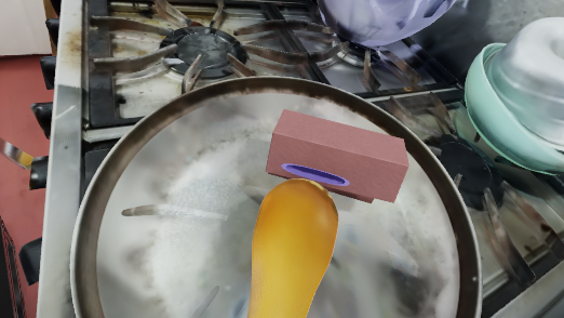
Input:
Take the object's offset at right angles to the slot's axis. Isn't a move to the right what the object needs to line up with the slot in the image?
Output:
Yes
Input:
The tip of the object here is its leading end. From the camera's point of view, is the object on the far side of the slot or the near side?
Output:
The near side
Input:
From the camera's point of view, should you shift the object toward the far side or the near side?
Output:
The far side
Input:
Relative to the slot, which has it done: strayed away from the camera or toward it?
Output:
toward
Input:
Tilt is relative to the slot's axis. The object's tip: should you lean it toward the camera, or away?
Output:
toward
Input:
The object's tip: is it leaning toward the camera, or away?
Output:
away
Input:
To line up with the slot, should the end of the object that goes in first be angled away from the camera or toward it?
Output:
toward
